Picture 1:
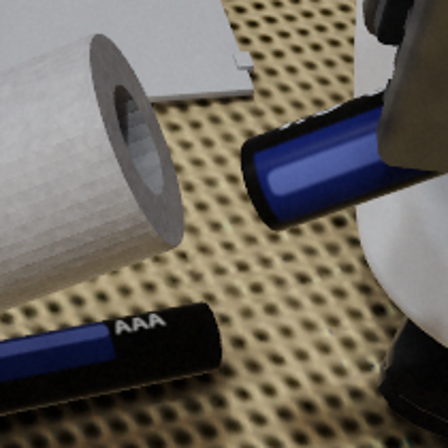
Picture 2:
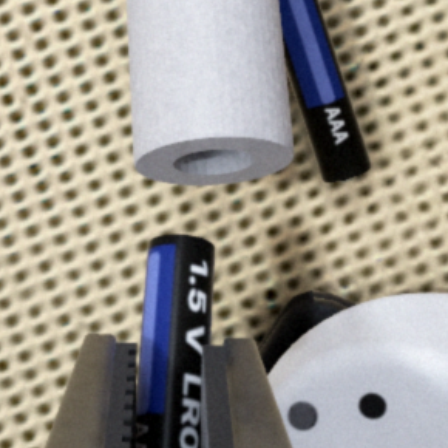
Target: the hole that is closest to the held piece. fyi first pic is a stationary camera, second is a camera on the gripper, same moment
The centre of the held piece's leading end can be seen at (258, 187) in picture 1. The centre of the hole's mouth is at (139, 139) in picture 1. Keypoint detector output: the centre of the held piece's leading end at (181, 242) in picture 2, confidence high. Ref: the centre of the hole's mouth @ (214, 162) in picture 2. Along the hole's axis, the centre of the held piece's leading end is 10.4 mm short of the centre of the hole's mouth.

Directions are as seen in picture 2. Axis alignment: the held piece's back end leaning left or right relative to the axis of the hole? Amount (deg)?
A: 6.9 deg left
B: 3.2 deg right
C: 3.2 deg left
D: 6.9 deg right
A
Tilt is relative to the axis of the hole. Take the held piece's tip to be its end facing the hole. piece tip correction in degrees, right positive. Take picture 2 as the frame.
-6.9
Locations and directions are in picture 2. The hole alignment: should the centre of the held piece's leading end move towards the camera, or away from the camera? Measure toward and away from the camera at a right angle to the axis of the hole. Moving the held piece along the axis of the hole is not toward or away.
Towards
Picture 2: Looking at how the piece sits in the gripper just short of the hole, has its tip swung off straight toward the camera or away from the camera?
Its tip has swung 5.8° away from the camera.
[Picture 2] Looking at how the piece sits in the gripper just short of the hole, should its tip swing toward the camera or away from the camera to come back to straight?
Its tip should swing 5.8° toward the camera.
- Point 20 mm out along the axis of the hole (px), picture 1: (311, 73)
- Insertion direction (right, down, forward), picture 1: [-0.91, 0.32, 0.25]
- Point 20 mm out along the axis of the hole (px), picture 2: (223, 292)
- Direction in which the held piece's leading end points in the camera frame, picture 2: [0.08, -0.86, 0.50]
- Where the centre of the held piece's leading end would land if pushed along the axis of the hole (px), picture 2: (178, 178)
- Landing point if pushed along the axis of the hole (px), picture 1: (170, 220)
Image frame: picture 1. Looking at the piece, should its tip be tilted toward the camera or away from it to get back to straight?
toward
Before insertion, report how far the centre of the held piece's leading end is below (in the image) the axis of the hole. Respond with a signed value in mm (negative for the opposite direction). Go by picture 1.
9.4
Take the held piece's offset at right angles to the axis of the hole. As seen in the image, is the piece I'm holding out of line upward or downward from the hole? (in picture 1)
downward
